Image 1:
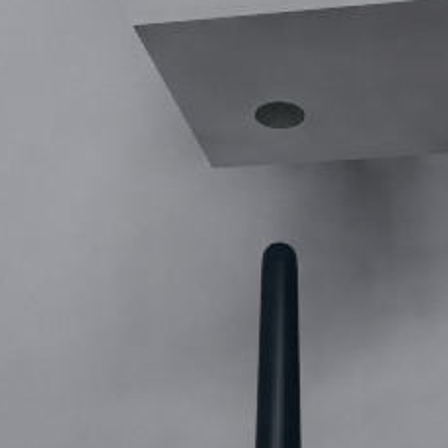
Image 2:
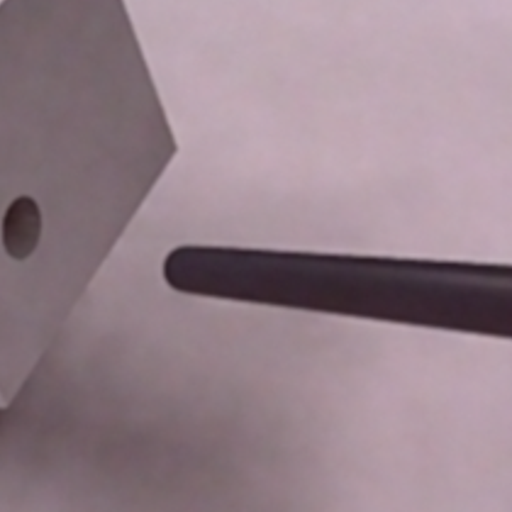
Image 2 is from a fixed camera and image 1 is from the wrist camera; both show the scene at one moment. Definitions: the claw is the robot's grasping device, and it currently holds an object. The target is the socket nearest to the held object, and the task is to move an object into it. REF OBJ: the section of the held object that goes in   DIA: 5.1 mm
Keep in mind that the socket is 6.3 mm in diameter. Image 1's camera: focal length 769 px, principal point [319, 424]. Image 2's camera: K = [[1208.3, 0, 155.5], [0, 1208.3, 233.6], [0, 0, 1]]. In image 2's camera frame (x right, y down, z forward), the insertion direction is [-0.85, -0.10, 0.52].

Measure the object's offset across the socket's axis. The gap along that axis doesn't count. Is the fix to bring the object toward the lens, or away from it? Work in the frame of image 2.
Toward the lens, 2 mm.

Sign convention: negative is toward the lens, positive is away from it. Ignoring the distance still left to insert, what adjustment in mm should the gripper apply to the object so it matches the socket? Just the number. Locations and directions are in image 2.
-2

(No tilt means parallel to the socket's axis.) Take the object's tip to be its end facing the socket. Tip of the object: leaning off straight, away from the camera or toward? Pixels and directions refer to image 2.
Away

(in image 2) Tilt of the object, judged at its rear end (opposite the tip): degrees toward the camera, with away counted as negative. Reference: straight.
2°
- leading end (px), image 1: [279, 244]
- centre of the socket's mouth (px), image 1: [279, 115]
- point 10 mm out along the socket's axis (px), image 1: [279, 191]
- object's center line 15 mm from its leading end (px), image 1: [279, 360]
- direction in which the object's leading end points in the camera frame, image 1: [0.00, -0.98, 0.18]
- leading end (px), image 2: [167, 267]
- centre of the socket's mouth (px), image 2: [22, 227]
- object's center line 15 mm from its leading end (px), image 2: [317, 282]
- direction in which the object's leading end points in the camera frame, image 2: [-0.84, -0.07, 0.54]
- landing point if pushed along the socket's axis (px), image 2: [28, 248]
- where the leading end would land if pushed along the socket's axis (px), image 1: [279, 125]

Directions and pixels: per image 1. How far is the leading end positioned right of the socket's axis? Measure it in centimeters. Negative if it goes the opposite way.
0.0

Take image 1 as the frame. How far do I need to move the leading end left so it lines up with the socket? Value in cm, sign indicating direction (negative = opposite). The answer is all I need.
0.0
